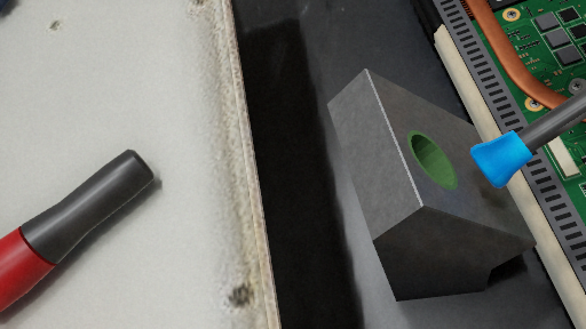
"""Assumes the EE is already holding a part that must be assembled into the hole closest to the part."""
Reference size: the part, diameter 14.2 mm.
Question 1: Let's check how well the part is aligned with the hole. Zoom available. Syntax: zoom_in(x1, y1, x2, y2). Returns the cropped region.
zoom_in(346, 40, 586, 280)
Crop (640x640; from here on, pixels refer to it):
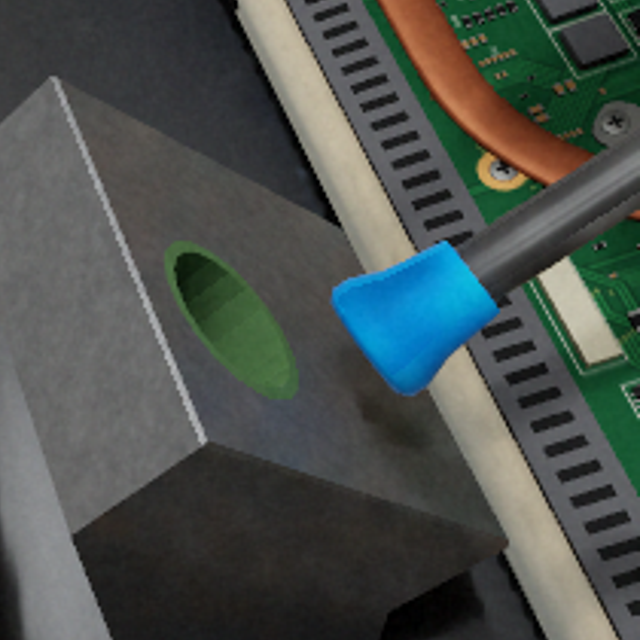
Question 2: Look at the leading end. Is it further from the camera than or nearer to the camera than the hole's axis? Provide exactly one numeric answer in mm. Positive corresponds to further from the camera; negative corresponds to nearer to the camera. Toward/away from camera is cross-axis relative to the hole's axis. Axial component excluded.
4.4
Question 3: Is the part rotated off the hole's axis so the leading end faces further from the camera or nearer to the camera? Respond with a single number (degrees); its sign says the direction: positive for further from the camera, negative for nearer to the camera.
-14.3
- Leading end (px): [364, 347]
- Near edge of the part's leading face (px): [361, 352]
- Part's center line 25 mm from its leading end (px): [571, 211]
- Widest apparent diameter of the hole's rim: 166 px
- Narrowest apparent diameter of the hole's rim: 62 px
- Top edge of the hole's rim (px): [182, 252]
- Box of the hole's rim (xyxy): [175, 251, 288, 388]
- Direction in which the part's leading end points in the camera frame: [-0.75, 0.57, 0.33]
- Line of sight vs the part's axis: 86.1 degrees
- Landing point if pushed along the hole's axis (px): [304, 387]
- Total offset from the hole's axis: 11.8 mm
